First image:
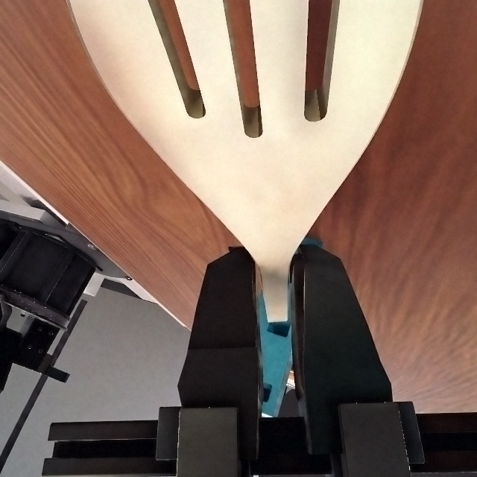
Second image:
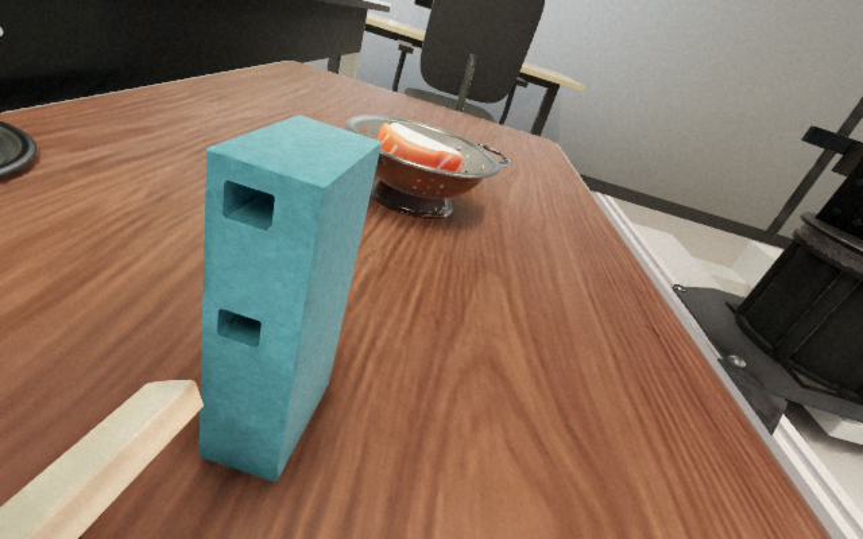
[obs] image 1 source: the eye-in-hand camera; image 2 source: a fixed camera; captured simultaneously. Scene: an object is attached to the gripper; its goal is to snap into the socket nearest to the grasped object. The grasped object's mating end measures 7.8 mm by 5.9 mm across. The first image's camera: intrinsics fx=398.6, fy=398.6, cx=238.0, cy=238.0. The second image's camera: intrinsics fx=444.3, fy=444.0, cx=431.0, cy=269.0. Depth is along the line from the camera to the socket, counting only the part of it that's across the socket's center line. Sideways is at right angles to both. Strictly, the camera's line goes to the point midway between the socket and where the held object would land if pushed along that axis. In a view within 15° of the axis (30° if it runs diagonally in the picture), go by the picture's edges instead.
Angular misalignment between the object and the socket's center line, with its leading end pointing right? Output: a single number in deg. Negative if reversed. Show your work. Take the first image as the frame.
Leading end at (277, 314)
50 mm back along its center line: (272, 275)
If it were straight, that would be at (269, 263)
The difference has a component of 1.8 px right
At about 3.69 px/mm, that's 1.8 / 3.69 = 0.5 mm
Its tail end leans asin(0.5 / 50) = 1° that way, so its leading end points left
=> -1
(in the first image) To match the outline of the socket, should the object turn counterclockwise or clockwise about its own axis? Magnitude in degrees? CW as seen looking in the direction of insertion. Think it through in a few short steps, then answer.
Across its leading end, its midline runs from (267, 315) to (286, 314)
Matched to the socket, that would run from (267, 312) to (286, 317)
So it's rolled about 20° counterclockwise
=> Clockwise, 20°
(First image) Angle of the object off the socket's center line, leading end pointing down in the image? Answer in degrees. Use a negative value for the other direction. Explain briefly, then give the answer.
Leading end at (277, 314)
50 mm back along its center line: (272, 275)
If it were straight, that would be at (269, 263)
The difference has a component of 11.7 px down in the image
At about 3.42 px/mm, that's 11.7 / 3.42 = 3.4 mm
Its tail end leans asin(3.4 / 50) = 4° that way, so its leading end points up in the image
=> -4
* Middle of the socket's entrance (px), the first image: (279, 326)
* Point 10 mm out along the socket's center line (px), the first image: (278, 320)
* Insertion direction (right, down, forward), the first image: [0.13, 0.45, 0.88]
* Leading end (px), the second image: (180, 391)
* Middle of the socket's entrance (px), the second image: (238, 328)
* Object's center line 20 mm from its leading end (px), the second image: (67, 497)
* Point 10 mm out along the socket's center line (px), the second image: (208, 360)
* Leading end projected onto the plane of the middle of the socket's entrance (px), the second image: (239, 328)
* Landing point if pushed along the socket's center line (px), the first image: (278, 326)
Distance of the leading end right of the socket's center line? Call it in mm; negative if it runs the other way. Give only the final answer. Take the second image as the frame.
0.1
